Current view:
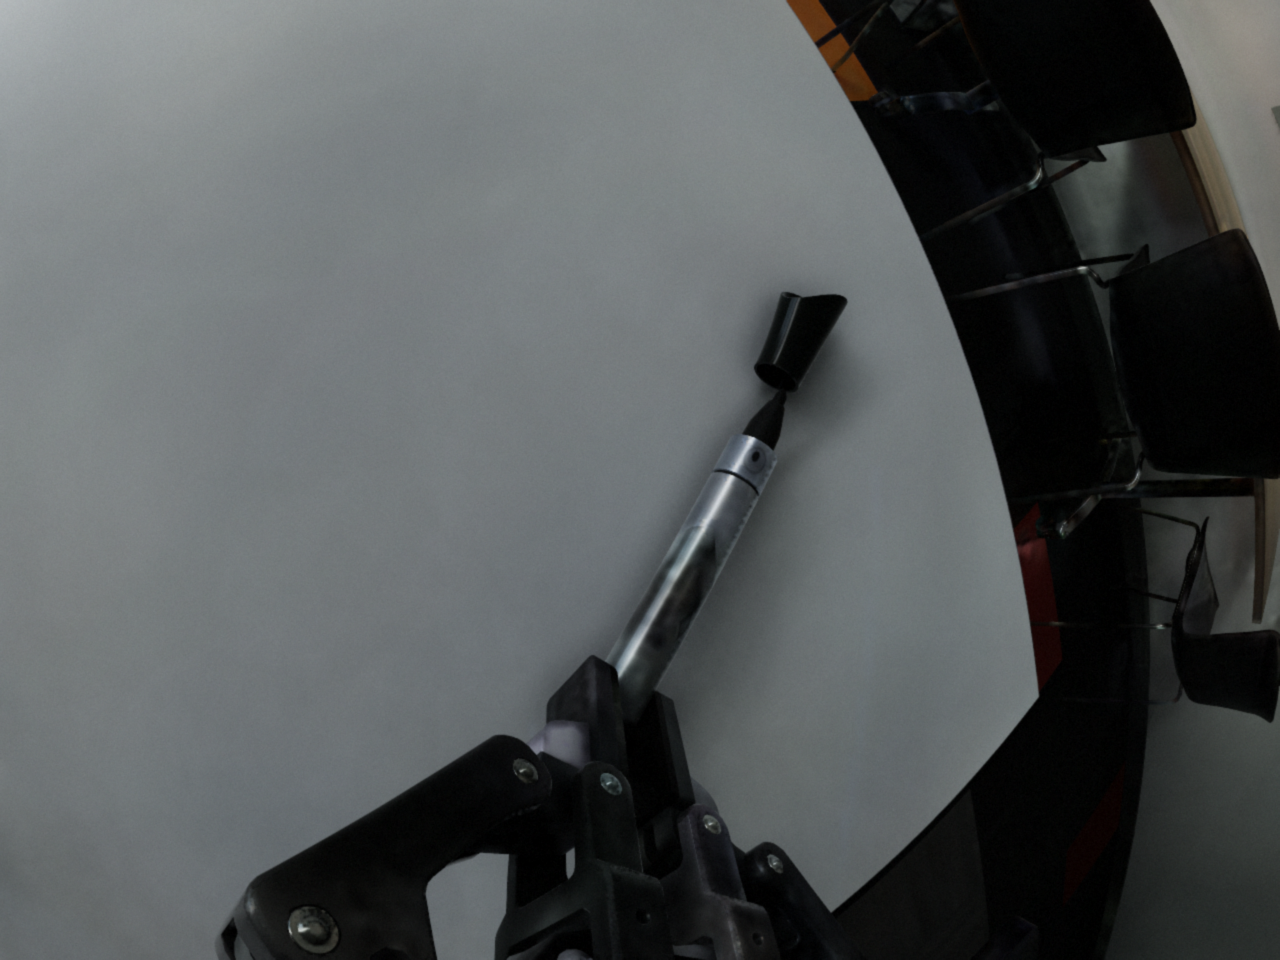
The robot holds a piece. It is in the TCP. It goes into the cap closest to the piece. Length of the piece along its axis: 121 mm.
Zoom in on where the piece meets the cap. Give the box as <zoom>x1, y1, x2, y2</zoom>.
<zoom>720, 340, 850, 470</zoom>
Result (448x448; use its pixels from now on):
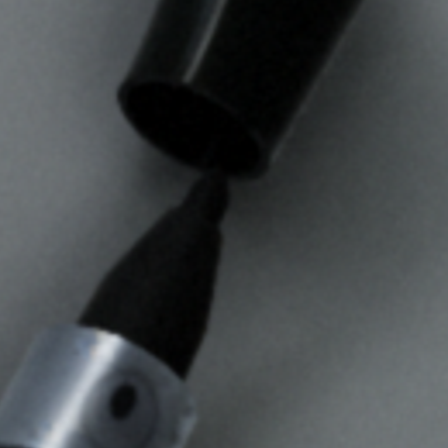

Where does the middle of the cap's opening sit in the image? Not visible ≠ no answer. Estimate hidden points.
(193, 128)

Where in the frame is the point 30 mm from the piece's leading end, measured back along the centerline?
(84, 439)

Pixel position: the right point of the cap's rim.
(259, 164)

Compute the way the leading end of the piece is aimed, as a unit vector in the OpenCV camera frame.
[0.49, -0.82, 0.31]

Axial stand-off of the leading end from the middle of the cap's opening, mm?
2.7 mm

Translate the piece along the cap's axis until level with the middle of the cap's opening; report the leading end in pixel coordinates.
(233, 149)

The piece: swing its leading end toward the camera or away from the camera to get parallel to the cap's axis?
toward

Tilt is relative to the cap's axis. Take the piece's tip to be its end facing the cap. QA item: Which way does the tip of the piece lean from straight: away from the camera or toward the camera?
The tip leans 7° away from the camera.

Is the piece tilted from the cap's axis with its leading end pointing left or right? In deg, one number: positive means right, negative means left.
-1

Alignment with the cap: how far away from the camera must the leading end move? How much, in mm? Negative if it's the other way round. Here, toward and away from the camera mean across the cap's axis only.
0.2

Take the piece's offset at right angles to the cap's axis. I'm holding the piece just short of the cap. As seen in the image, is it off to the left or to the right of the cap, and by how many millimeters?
To the right, 4.1 mm

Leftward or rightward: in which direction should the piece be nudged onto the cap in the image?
Leftward
